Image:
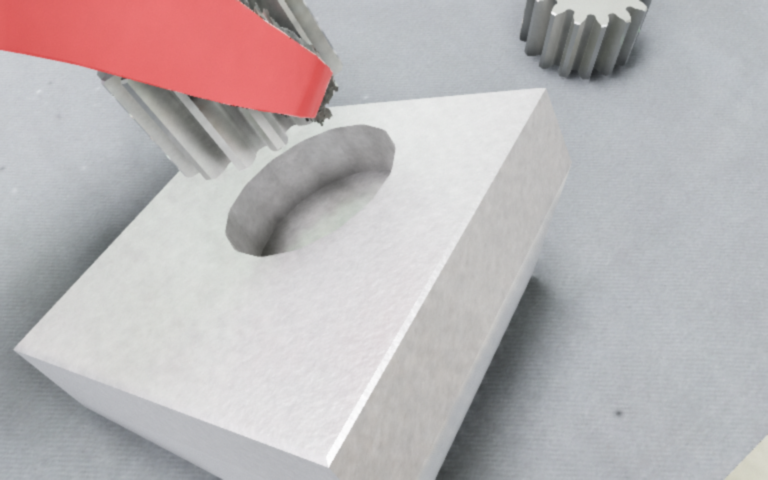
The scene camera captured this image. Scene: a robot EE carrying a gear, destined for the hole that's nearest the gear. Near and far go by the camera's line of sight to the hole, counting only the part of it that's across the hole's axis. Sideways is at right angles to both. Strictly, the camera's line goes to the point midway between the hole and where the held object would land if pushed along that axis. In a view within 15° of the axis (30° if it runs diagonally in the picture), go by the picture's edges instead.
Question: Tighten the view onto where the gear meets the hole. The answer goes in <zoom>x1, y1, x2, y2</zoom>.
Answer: <zoom>100, 0, 460, 360</zoom>
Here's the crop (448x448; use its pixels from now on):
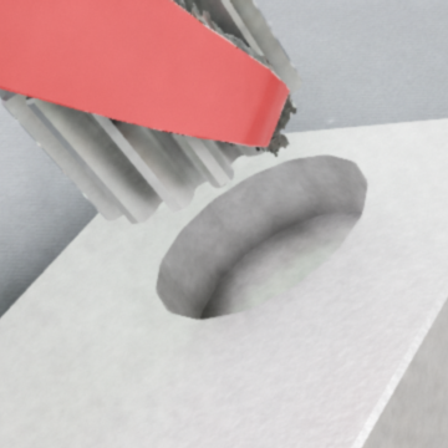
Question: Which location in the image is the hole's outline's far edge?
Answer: [230, 187]
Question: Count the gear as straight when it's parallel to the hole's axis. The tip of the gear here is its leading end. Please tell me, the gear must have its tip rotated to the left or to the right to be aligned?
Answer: To the left.
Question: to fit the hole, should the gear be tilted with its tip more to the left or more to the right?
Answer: left
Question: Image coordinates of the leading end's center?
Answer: [197, 138]
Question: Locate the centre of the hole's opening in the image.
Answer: [258, 231]
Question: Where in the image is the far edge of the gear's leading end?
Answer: [172, 101]
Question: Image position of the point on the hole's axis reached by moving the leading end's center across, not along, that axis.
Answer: [197, 138]
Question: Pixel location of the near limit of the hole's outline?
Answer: [295, 285]
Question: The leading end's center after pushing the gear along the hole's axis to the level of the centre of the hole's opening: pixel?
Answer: [259, 231]
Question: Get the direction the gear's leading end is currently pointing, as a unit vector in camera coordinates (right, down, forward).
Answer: [0.46, 0.65, 0.61]
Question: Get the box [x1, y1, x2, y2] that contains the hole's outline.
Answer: [156, 154, 366, 318]
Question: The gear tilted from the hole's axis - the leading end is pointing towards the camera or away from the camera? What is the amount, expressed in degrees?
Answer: Away, 2°
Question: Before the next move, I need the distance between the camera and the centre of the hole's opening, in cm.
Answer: 16.1 cm
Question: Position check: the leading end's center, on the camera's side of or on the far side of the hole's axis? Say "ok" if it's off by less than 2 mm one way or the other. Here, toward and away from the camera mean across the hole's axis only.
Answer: ok
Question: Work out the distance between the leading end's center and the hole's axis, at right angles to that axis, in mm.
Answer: 0 mm
